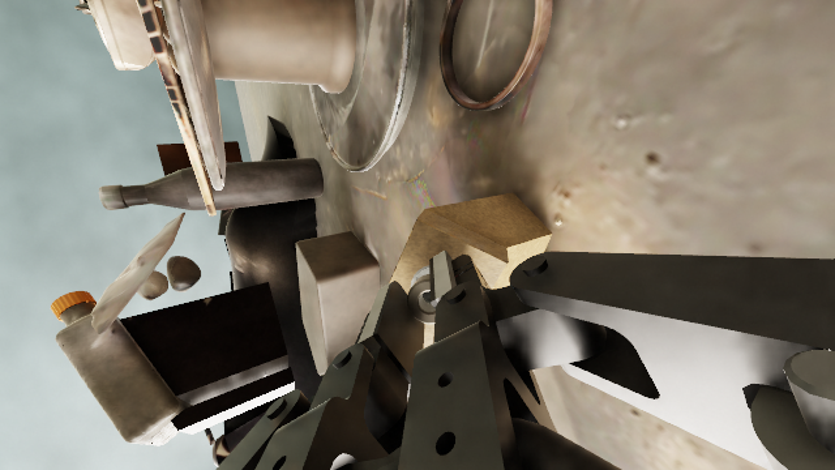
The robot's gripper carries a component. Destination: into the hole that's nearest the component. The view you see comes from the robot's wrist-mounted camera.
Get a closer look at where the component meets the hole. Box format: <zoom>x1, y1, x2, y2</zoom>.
<zoom>370, 220, 510, 360</zoom>
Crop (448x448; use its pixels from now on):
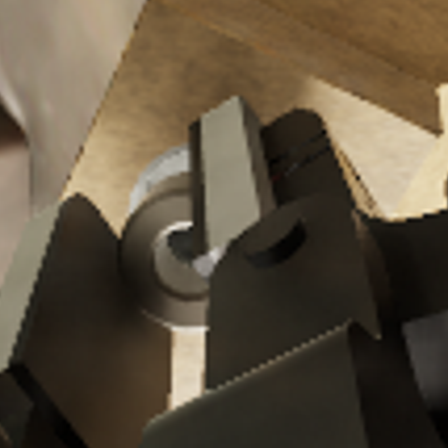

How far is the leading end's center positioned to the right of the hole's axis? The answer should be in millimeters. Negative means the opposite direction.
-1.7

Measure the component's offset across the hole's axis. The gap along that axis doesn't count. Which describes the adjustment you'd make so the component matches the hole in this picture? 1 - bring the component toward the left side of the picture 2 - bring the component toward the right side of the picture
2

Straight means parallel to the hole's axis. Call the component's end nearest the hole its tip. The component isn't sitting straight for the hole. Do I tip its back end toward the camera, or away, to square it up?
Away

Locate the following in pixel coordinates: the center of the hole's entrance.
[217, 224]

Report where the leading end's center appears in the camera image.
[198, 235]

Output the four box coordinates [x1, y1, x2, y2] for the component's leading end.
[132, 169, 267, 301]

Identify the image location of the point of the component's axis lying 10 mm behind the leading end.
[189, 260]

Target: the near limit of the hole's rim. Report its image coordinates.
[242, 152]

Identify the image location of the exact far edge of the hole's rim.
[193, 291]

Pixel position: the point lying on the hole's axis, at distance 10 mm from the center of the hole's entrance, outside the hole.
[203, 265]

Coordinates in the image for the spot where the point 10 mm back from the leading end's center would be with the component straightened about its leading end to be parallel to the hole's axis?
[183, 279]

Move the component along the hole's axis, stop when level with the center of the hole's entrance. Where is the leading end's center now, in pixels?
[205, 216]

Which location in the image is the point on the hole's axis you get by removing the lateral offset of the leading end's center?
[210, 243]
